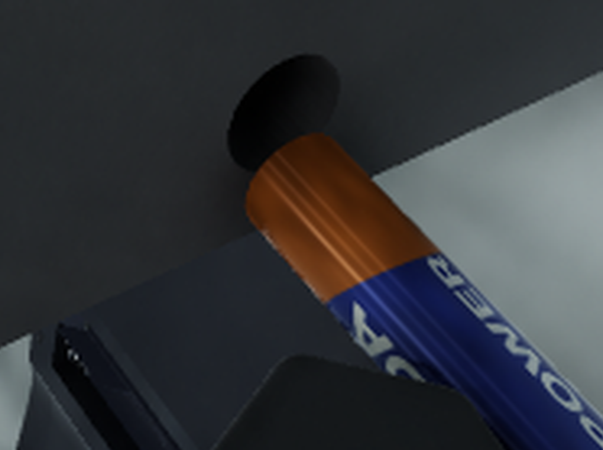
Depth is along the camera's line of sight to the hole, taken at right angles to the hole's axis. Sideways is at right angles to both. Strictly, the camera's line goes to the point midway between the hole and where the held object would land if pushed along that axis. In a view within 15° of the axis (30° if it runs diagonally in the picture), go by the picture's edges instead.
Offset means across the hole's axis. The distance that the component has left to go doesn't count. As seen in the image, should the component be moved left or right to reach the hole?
Right
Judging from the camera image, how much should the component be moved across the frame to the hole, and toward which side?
3.4 mm toward the right
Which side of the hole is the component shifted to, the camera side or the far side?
The far side, 5.6 mm.
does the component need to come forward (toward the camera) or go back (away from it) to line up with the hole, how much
forward, 5.6 mm
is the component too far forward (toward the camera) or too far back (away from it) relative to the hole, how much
too far back, 5.6 mm
